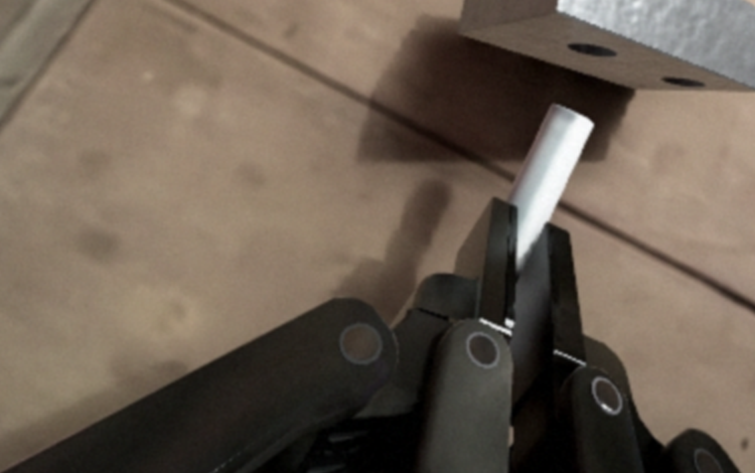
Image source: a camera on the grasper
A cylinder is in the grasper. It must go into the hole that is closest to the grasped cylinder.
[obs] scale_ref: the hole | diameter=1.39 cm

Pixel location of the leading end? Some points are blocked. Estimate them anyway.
(573, 113)

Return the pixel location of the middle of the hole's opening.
(591, 50)

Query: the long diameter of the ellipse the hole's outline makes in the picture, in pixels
51

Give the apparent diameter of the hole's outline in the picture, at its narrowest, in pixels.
11

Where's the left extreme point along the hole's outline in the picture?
(566, 45)

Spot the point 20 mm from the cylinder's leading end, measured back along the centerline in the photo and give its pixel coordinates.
(539, 183)

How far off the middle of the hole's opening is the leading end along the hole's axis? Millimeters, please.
18.5 mm

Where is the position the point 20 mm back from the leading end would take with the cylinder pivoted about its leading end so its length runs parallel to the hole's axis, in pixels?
(558, 189)

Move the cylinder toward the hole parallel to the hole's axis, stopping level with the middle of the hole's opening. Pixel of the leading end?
(585, 45)

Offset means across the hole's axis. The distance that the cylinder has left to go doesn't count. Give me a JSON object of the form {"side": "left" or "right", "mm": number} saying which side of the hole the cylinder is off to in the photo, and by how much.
{"side": "left", "mm": 1.9}

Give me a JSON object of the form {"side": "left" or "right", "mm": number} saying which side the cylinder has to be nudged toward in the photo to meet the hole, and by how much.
{"side": "right", "mm": 1.9}

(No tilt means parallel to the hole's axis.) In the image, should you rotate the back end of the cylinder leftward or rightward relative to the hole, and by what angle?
Rightward, 15°

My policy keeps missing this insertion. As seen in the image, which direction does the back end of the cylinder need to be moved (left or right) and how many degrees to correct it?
Right, 15 degrees

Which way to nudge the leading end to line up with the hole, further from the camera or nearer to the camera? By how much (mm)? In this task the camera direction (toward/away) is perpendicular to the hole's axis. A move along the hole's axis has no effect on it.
Can't tell exactly from this view: probably between 3.0 mm further and 14.0 mm further. A closer look or another angle would help.
